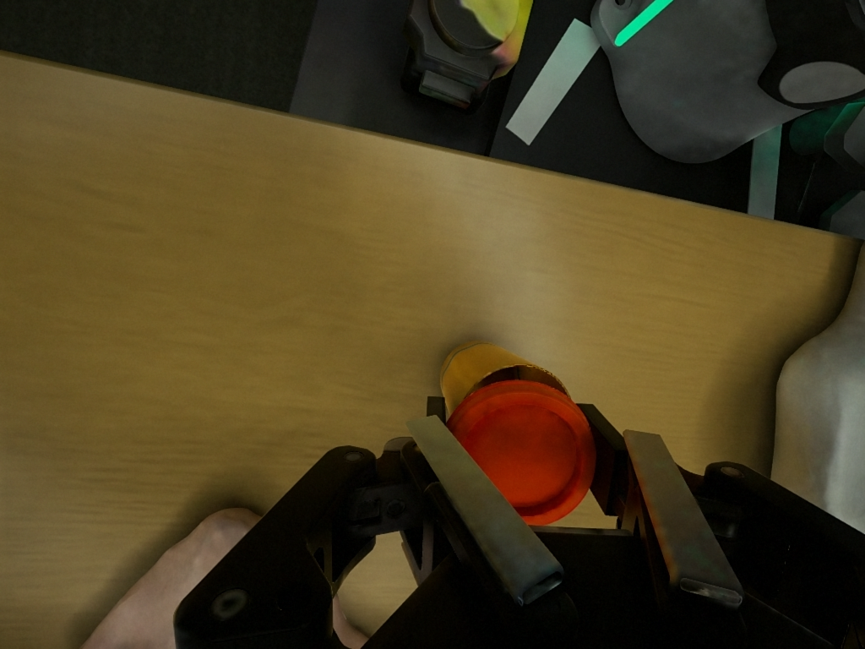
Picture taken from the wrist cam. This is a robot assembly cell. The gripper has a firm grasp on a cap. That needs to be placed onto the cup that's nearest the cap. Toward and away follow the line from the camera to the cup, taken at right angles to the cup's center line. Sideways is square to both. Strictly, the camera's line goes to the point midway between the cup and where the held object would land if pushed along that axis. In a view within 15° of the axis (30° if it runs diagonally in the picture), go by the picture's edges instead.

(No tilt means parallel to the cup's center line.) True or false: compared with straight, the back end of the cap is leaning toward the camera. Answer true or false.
true
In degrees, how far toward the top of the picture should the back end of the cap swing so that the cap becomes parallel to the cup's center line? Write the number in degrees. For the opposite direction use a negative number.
10
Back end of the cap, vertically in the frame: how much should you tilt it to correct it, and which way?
10°, up
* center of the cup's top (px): (518, 423)
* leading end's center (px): (516, 451)
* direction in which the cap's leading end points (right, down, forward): [-0.03, -0.19, 0.98]
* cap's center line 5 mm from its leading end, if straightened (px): (522, 458)
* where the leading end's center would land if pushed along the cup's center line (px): (508, 443)
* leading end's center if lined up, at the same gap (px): (526, 431)
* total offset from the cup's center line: 8 mm
